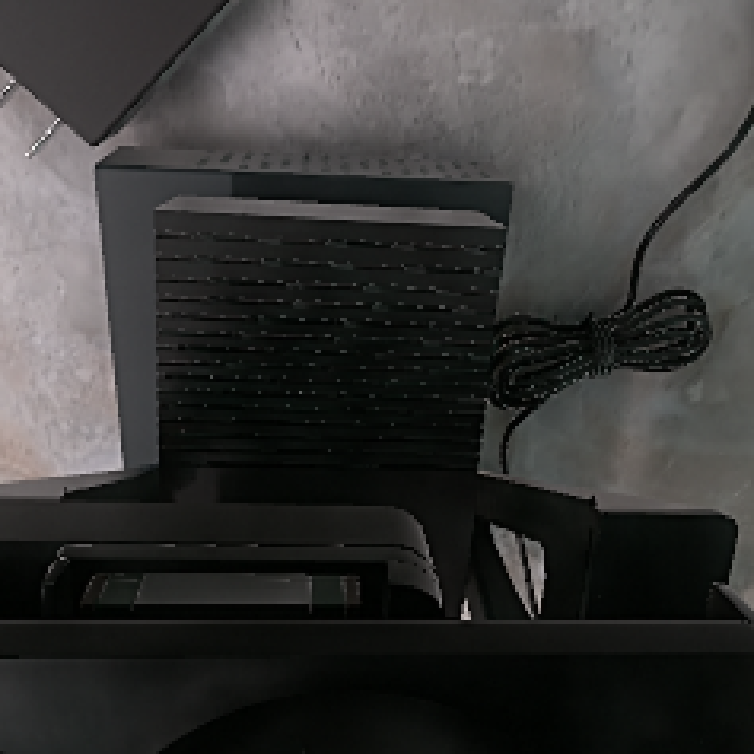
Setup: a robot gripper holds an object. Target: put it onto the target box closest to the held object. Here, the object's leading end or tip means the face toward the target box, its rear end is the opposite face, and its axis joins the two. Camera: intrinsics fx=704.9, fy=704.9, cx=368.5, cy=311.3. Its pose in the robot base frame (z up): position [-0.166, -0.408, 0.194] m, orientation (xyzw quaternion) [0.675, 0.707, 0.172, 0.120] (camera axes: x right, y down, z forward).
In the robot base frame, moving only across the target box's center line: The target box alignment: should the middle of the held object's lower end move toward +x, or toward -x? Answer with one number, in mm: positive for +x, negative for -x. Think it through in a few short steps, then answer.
Move to the right ≈ -4.1 mm, along [-0.01, 1.00, 0.00]
Move away from the viewer ≈ 6.0 mm, along [1.00, 0.01, 0.00]
x: -4.1 × -0.01 + 6.0 × 1.0 = 6.0 mm
=> 6.0
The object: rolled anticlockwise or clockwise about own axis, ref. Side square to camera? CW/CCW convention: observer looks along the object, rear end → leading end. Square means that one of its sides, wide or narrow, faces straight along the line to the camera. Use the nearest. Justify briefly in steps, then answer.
Across its leading end, its midline runs from (180, 482) to (448, 487)
Square to the camera, that would run from (181, 489) to (449, 480)
So it's rolled about 3° clockwise
=> Clockwise
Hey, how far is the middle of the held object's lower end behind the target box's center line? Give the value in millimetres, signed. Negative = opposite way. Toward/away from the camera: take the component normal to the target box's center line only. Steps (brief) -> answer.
Leading end at (317, 484), target box at (302, 452)
Gap along the axis ≈ 22.5 mm
Pushed straight on, it lands at (317, 434)
Its miss has a component of 18.0 px toward the viewer
Scale that way ≈ 2.99 px/mm
Offset = 18.0 / 2.99 = 6.0 mm
=> -6.0
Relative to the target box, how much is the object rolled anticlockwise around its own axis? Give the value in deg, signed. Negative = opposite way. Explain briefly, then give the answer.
Across its leading end, its midline runs from (180, 482) to (448, 487)
Matched to the target box, that would run from (180, 484) to (449, 485)
So it's rolled about 1° clockwise
=> -1
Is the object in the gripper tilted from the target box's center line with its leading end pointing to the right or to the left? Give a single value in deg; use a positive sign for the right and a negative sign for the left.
-1
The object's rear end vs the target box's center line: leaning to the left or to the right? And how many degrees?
Right, 1°
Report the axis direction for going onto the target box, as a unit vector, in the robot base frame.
[0.00, 0.00, -1.00]
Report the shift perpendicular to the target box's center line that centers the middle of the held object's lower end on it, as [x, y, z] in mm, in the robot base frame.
[6.1, -4.1, 0.0]
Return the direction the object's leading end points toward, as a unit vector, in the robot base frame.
[0.16, -0.01, -0.99]
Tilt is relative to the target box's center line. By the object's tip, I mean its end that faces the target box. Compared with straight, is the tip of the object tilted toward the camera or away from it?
The tip is tilted 9° away from the camera.
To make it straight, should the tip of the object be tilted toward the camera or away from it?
The tip should be tilted 9° toward the camera.
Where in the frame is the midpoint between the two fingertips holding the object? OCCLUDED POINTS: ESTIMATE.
(317, 490)
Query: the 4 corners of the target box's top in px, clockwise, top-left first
(91, 164), (517, 183), (449, 652), (140, 655)
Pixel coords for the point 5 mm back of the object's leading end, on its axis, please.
(317, 495)
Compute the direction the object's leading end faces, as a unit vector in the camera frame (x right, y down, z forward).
[-0.08, -0.26, 0.96]
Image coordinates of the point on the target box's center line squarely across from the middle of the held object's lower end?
(300, 504)
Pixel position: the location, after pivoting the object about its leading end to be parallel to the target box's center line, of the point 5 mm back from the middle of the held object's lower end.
(317, 497)
